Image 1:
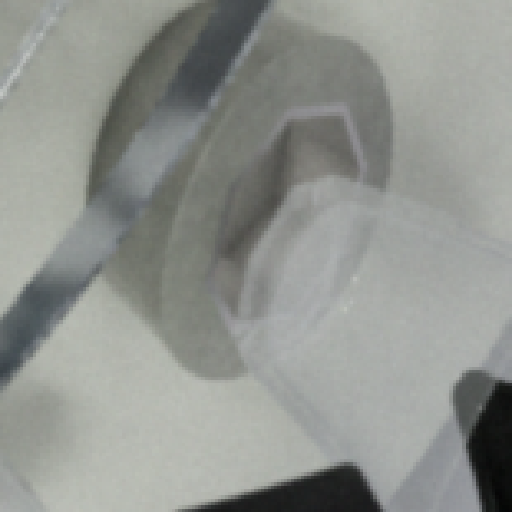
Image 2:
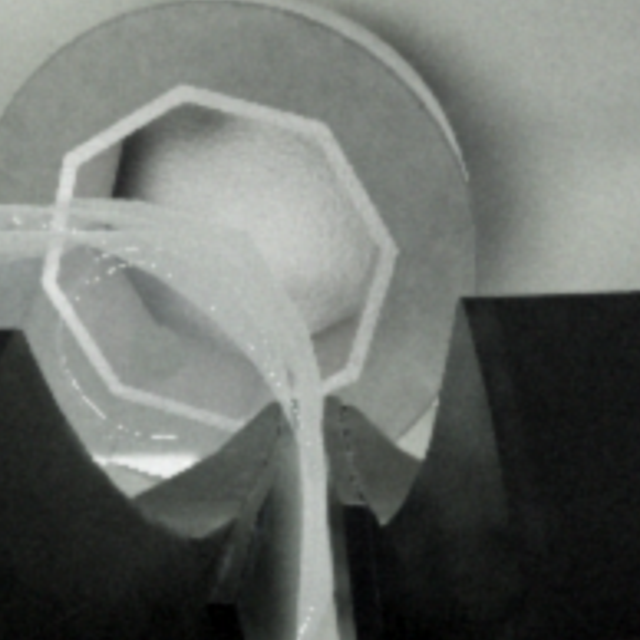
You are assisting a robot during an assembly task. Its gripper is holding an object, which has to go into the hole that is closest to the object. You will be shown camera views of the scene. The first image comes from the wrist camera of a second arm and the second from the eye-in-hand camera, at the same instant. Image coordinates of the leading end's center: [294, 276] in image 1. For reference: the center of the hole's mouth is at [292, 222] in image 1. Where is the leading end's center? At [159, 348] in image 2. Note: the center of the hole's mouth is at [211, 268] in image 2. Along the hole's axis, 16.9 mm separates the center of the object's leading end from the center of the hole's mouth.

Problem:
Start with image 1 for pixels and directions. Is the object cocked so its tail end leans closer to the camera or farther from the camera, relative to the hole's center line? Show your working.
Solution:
If it were straight, the object would be seen about 59° from end-on
It's seen about 62° from end-on
Its tail end leans 62 - 59 = 3° farther from the camera, so its leading end points closer to the camera
So: Farther
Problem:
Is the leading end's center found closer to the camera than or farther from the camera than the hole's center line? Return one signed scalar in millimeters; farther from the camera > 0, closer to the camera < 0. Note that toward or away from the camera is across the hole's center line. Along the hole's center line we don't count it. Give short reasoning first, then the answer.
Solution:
Image 1: leading end at [294, 276], hole at [292, 222]
Image 2: leading end at [159, 348], hole at [211, 268]
Let g be the gap along the axis, d the offset away from image 1's camera, and s the offset downward in image 1
s ≈ 13.2 mm
In image 1 it looks 9.2 mm out along the axis: 0.85 g + 0.53 d - 0.01 s = 9.2
In image 2 it looks -0.1 mm across the axis (right is positive): 0.82 d + 0.57 s = -0.1
Solving: g = 16.8 mm, d = -9.3 mm
So: -9.3
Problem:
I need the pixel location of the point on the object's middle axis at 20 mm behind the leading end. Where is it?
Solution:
[339, 305]
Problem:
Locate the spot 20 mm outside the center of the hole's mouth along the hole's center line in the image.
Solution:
[331, 254]
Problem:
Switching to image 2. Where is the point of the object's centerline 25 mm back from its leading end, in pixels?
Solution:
[132, 382]
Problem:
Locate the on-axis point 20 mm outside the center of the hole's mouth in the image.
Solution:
[193, 297]
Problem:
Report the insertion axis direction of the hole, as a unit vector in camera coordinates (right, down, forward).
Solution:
[0.16, -0.24, 0.96]
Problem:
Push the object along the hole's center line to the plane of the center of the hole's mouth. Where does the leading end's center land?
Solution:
[177, 320]
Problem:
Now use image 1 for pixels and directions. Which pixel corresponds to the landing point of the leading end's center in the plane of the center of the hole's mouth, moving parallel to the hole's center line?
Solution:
[261, 248]
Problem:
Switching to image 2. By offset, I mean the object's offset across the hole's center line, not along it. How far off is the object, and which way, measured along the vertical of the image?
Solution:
13.7 mm toward the bottom
